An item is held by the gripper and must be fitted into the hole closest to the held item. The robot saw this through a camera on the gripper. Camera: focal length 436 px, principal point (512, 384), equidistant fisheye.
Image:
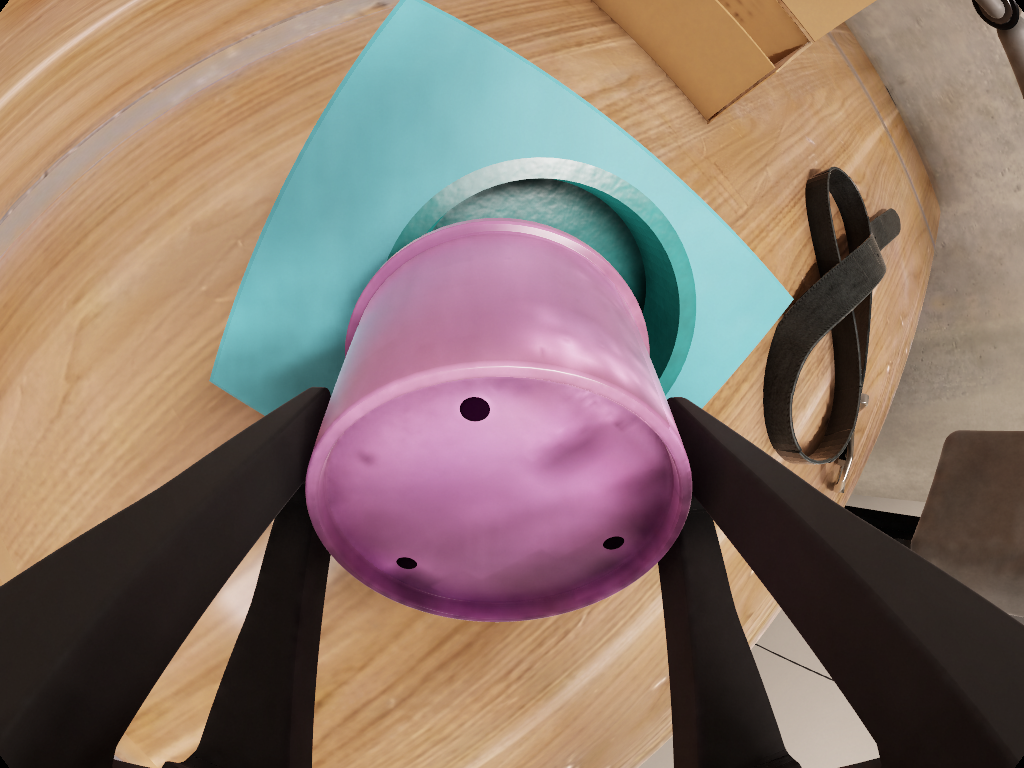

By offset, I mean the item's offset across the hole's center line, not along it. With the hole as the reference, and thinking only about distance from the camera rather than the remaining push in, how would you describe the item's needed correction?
Closer to the camera
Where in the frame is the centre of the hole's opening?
(542, 327)
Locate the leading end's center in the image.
(497, 369)
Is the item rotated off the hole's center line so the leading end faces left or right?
Right
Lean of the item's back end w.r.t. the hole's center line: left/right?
Left
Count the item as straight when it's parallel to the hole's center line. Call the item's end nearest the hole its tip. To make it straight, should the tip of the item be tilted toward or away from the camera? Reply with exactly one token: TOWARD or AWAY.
AWAY
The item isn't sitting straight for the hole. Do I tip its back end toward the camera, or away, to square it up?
Toward
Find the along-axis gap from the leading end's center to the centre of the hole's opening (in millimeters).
12.5 mm
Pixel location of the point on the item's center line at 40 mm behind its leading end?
(499, 531)
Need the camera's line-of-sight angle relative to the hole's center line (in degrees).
21 degrees
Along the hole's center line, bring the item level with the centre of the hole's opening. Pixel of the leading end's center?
(496, 345)
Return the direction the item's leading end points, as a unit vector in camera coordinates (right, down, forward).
[-0.03, -0.53, 0.84]
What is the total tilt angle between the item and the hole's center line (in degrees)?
5 degrees
